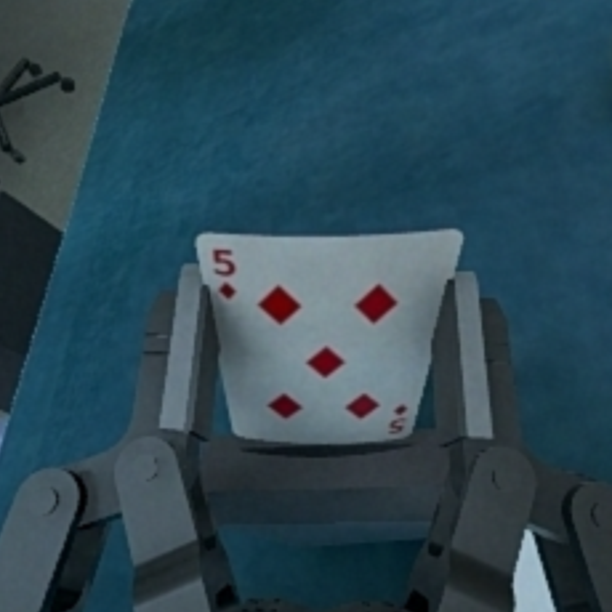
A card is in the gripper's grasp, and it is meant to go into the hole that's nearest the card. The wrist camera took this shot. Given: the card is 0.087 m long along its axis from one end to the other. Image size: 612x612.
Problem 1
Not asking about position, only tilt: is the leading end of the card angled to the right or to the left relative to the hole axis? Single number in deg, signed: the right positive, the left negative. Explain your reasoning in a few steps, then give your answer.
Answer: Leading end at (322, 439)
50 mm back along its center line: (326, 342)
If it were straight, that would be at (312, 345)
The difference has a component of 14.7 px to the right
At about 4.04 px/mm, that's 14.7 / 4.04 = 3.6 mm
Its back end leans asin(3.6 / 50) = 4° that way, so its leading end points to the left
Answer: -4
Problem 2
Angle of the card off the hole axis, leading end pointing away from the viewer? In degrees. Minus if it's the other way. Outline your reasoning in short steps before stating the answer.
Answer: Leading end at (322, 439)
50 mm back along its center line: (326, 342)
If it were straight, that would be at (312, 345)
The difference has a component of 1.2 px away from the viewer
At about 3.3 px/mm, that's 1.2 / 3.3 = 0.4 mm
Its back end leans asin(0.4 / 50) = 0° that way
Answer: 0
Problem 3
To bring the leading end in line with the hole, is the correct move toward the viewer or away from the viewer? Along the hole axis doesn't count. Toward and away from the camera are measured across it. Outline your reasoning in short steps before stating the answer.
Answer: Leading end at (322, 439), hole at (327, 451)
Gap along the axis ≈ 3.3 mm
Pushed straight in, it lands at (322, 444)
Its miss has a component of 7.1 px away from the viewer
Scale that way ≈ 3.01 px/mm
Offset = 7.1 / 3.01 = 2.4 mm
Answer: toward
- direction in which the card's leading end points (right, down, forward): [-0.01, 0.70, 0.71]
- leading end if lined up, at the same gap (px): (327, 446)
